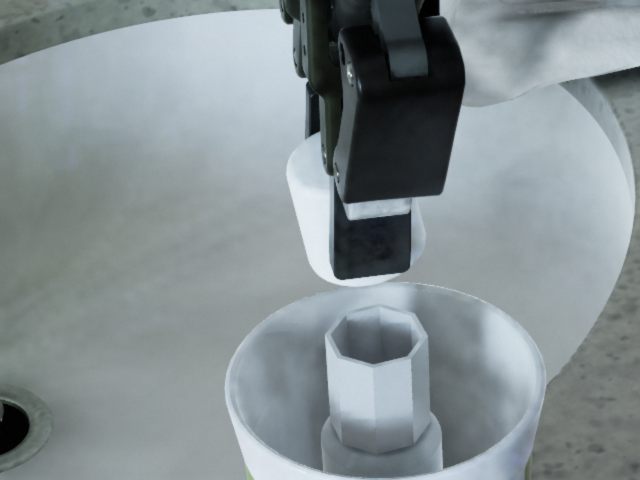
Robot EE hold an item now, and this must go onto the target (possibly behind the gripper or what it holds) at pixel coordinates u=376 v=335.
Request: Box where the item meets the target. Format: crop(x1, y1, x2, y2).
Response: crop(260, 130, 540, 410)
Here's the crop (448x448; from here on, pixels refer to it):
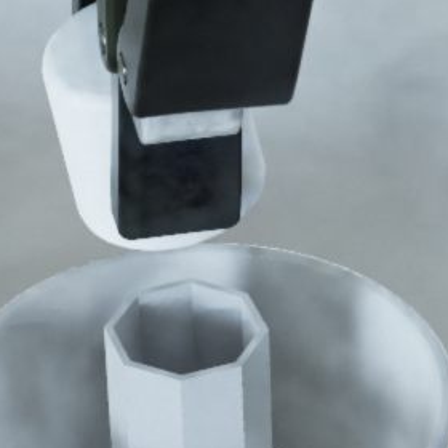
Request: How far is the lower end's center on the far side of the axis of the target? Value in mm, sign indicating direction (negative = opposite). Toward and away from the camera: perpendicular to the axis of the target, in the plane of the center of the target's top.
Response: 20.7
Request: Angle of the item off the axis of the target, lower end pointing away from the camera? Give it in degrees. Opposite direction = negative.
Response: 2.6
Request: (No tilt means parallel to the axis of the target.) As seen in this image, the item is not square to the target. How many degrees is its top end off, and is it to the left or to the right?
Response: 9.1 degrees, to the left
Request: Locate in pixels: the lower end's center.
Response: (172, 192)
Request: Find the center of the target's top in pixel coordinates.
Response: (186, 328)
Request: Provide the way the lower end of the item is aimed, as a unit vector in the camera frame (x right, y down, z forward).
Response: [0.21, 0.76, 0.61]
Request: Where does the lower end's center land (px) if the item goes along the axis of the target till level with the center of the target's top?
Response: (175, 257)
